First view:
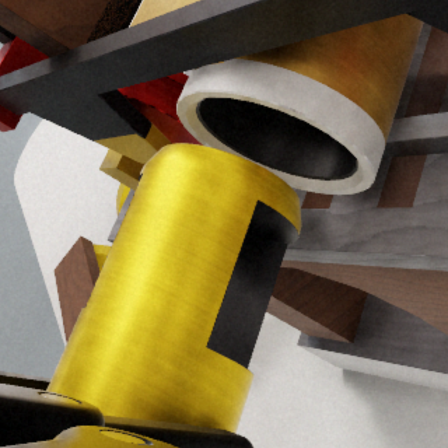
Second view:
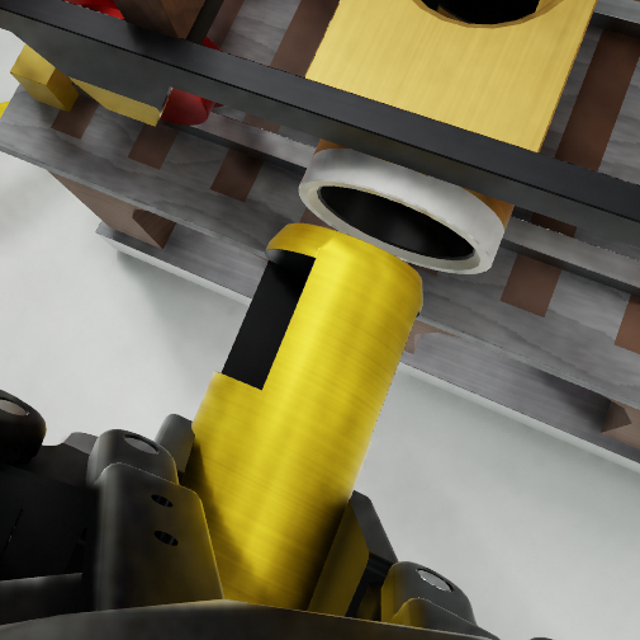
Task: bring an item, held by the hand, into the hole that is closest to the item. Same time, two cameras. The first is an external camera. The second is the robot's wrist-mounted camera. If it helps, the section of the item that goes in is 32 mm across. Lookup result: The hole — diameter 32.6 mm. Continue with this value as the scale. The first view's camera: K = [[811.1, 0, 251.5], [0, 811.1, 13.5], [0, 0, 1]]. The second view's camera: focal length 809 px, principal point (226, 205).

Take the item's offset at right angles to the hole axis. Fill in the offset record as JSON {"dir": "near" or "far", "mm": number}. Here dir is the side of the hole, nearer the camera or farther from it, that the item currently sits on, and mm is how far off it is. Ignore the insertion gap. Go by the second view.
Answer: {"dir": "near", "mm": 3.0}
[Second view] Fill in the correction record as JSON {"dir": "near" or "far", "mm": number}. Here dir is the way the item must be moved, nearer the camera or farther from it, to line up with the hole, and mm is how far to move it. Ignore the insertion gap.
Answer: {"dir": "far", "mm": 3.0}
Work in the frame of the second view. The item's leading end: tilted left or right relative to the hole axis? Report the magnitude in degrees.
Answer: 1° left
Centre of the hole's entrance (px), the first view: (272, 144)
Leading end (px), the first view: (229, 178)
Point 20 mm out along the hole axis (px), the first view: (236, 242)
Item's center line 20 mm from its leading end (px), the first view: (191, 278)
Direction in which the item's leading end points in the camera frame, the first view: [0.33, -0.81, 0.48]
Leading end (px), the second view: (352, 254)
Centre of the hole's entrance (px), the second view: (391, 228)
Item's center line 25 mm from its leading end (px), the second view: (304, 373)
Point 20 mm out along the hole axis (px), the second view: (353, 318)
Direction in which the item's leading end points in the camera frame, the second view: [0.40, -0.89, 0.21]
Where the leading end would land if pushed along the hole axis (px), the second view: (369, 214)
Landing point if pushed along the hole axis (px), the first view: (244, 137)
